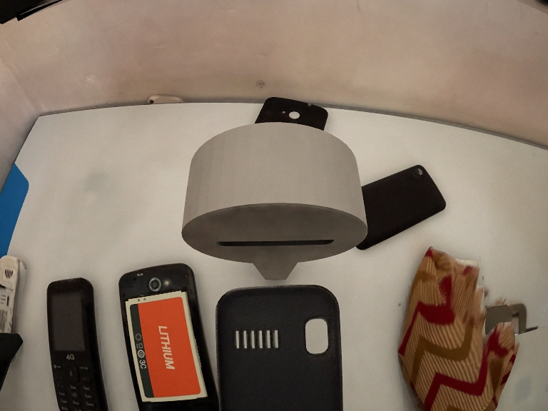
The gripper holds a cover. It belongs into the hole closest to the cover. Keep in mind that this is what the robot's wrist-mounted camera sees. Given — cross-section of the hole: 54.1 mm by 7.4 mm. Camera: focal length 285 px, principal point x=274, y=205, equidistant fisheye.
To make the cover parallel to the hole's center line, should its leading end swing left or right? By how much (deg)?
1° right
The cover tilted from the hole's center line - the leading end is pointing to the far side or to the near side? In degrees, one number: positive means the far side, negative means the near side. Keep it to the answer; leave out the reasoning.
-5
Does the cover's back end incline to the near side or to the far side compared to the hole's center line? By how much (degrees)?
5° to the far side
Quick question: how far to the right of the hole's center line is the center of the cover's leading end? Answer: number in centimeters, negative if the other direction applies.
0.0
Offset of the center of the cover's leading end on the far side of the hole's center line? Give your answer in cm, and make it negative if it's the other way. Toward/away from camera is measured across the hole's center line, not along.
-0.2
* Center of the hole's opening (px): x=274, y=243
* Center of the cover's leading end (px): x=276, y=285
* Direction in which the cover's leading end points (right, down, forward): [-0.04, -0.94, 0.34]
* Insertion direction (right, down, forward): [-0.01, -0.91, 0.42]
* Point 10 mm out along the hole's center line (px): x=275, y=264
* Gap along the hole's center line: 2.0 cm
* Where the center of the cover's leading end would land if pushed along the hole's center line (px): x=275, y=242
